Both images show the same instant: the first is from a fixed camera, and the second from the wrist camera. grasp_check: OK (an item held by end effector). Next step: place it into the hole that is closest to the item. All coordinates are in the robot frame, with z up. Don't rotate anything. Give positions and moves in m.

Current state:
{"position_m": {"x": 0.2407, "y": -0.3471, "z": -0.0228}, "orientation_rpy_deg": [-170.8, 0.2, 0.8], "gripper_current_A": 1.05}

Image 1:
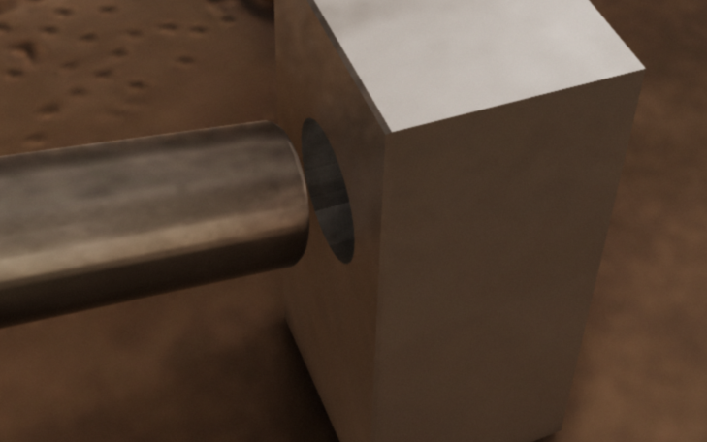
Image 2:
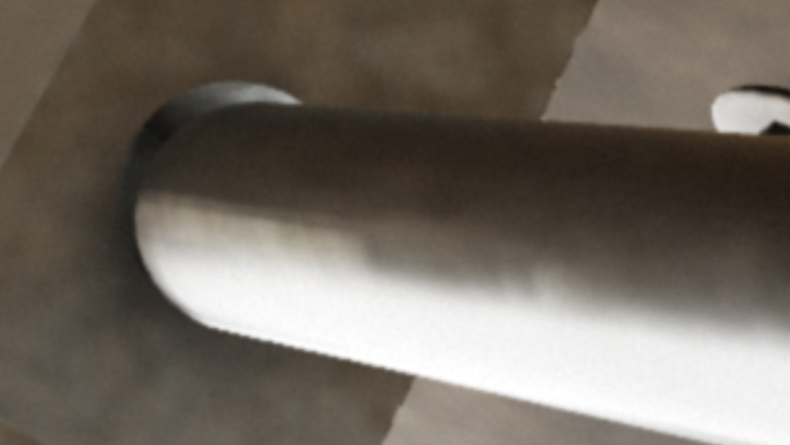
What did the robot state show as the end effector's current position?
{"x": 0.2407, "y": -0.3471, "z": -0.0228}
